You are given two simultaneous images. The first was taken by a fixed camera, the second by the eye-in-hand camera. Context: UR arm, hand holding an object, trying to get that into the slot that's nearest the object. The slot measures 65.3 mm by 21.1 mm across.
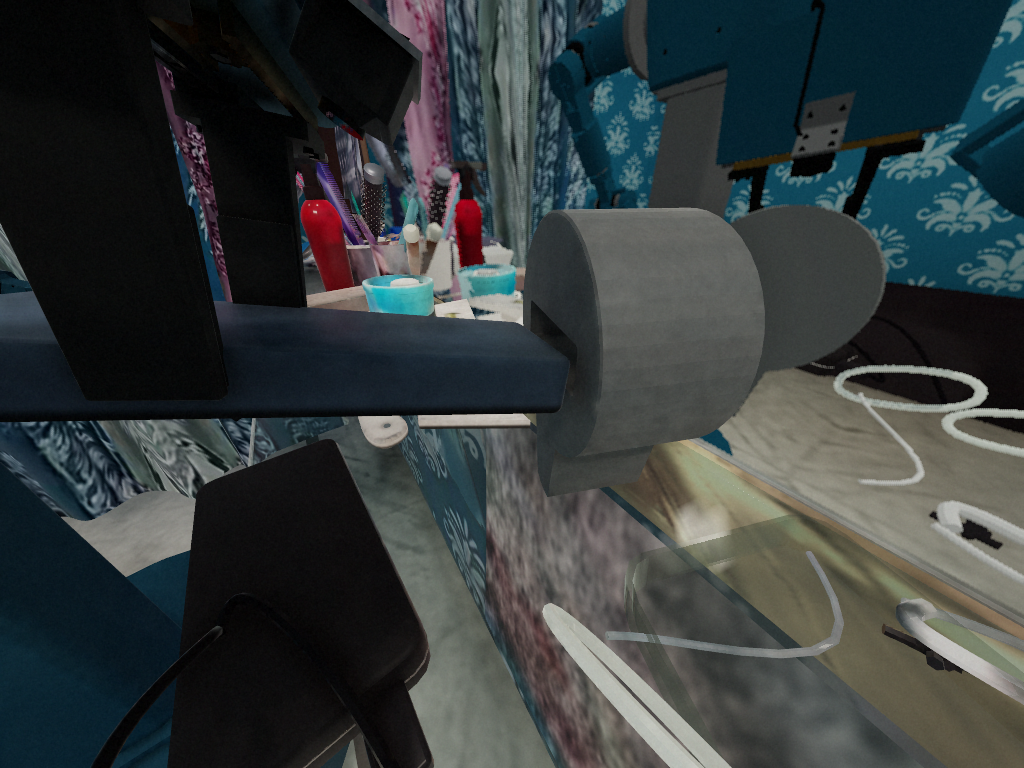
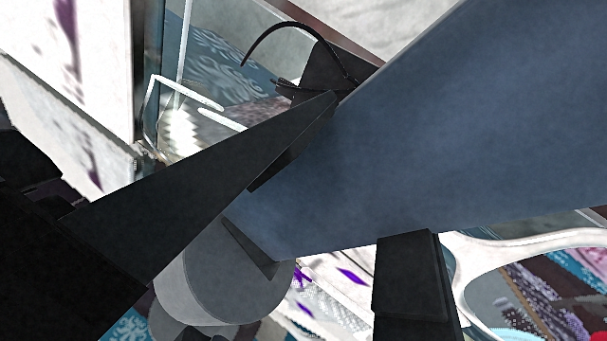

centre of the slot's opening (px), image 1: (548, 340)
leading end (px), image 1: (538, 359)
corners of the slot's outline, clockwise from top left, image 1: (531, 299), (577, 347), (572, 398), (530, 337)
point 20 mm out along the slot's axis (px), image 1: (505, 344)
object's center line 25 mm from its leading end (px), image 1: (480, 357)
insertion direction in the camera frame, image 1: [0.98, -0.11, 0.17]
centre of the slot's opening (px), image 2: (253, 242)
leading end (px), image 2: (253, 227)
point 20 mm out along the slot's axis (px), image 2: (268, 236)
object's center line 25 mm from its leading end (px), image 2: (269, 220)
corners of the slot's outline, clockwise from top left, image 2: (219, 220), (237, 205), (282, 261), (270, 282)
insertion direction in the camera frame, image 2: [-0.74, 0.45, 0.50]
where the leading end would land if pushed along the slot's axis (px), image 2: (248, 230)
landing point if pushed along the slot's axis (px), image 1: (555, 358)
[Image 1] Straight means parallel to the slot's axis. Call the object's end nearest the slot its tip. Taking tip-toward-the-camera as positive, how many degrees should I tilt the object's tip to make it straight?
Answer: 7 degrees
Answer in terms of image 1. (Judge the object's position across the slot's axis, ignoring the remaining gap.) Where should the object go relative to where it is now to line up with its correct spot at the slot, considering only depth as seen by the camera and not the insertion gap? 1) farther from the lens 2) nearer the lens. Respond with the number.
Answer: 1
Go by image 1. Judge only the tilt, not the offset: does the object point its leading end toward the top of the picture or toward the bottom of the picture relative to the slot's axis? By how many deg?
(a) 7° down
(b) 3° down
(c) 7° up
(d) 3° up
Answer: a
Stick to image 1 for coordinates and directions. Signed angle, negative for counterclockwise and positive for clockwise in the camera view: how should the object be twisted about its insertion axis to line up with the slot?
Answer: 7°
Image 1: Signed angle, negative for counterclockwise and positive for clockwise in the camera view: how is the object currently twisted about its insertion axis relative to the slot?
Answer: -7°
